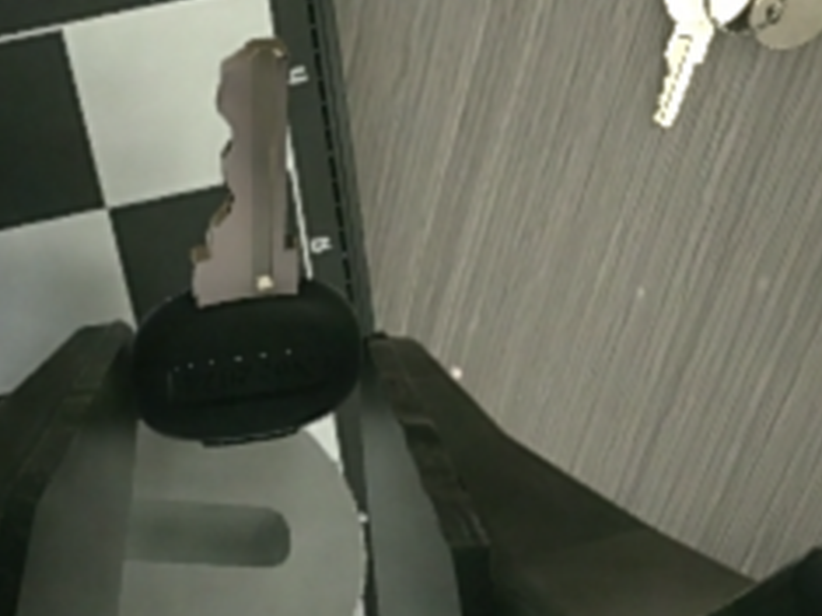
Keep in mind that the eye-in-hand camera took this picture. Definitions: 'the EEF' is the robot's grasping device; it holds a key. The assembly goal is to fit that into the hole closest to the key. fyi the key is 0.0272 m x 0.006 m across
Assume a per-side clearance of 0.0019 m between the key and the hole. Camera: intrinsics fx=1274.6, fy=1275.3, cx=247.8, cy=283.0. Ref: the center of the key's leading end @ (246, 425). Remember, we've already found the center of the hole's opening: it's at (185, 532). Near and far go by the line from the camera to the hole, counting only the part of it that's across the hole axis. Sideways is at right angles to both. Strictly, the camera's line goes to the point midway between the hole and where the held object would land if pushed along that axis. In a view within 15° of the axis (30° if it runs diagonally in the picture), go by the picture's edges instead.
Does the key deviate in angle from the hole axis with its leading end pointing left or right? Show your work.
Leading end at (246, 425)
50 mm back along its center line: (246, 156)
If it were straight, that would be at (366, 161)
The difference has a component of 111.0 px left
At about 10.75 px/mm, that's 111.0 / 10.75 = 10.3 mm
Its tail end leans asin(10.3 / 50) = 12° that way, so its leading end points right
Final answer: right

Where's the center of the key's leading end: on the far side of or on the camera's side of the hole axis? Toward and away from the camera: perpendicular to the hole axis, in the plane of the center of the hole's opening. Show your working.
Leading end at (246, 425), hole at (185, 532)
Gap along the axis ≈ 30.4 mm
Pushed straight in, it lands at (198, 531)
Its miss has a component of 5.7 px away from the camera
Scale that way ≈ 6.34 px/mm
Offset = 5.7 / 6.34 = 0.9 mm
Final answer: far side

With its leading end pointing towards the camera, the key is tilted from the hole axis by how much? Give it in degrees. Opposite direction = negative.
-5

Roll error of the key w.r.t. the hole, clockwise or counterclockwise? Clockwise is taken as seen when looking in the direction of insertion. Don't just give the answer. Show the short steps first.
Across its leading end, its midline runs from (179, 435) to (312, 416)
Matched to the hole, that would run from (178, 428) to (313, 423)
So it's rolled about 7° counterclockwise
Final answer: counterclockwise

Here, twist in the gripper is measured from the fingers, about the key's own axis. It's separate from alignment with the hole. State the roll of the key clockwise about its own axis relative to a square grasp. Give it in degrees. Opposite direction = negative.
-9
